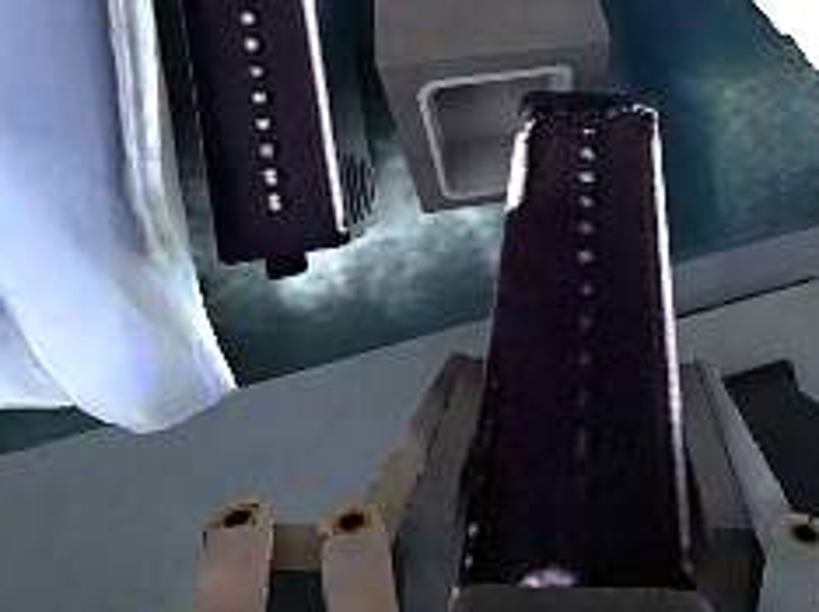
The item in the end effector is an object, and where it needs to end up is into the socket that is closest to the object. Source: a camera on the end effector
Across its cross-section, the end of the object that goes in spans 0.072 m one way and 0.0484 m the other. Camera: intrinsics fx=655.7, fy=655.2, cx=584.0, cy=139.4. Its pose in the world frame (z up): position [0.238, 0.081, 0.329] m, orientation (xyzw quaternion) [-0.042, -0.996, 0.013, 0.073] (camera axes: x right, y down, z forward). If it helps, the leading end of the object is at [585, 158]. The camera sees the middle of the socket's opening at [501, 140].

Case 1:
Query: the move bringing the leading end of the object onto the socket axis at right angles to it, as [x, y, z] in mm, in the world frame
[31.1, 0.8, 1.5]

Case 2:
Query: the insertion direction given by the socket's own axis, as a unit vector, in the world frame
[0.05, -0.83, -0.55]

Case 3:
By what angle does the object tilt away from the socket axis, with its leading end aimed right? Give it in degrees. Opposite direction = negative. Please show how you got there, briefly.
Leading end at [585, 158]
50 mm back along its center line: [582, 266]
If it were straight, that would be at [614, 276]
The difference has a component of 29.9 px left
At about 2.92 px/mm, that's 29.9 / 2.92 = 10.2 mm
Its back end leans asin(10.2 / 50) = 12° that way, so its leading end points right
Answer: +12

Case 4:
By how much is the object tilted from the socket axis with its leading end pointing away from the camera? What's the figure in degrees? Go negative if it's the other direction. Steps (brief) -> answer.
If it were straight, the object would be seen about 58° from end-on
It's seen about 47° from end-on
Its back end leans 58 - 47 = 11° toward the camera, so its leading end points away from the camera
Answer: +11

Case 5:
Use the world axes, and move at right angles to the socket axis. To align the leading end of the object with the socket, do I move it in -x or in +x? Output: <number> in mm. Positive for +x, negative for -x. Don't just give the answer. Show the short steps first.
Move right ≈ -30.8 mm, along [-0.99, -0.11, 0.08]
Move away from the camera ≈ -4.9 mm, along [-0.13, 0.54, -0.83]
x: -30.8 × -0.99 + -4.9 × -0.13 = 31.1 mm
Answer: +31.1

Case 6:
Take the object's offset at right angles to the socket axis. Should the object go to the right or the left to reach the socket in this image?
The left

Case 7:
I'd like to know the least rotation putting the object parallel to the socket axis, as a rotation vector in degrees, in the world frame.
[-10, -8, 11]

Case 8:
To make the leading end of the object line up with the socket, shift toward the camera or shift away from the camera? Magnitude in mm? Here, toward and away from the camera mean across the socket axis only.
Hard to tell from this view: somewhere between 10.0 mm toward and 0.0 mm. I'd look again from closer, or from another side.

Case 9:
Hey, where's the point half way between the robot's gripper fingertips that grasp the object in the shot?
[579, 387]

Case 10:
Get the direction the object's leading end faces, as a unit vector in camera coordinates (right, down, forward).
[0.02, -0.71, 0.71]

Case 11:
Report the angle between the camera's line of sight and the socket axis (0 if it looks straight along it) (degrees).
55°

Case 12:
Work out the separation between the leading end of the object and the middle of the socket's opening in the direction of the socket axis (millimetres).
12.9 mm

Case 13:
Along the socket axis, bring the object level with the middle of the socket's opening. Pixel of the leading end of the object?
[578, 132]
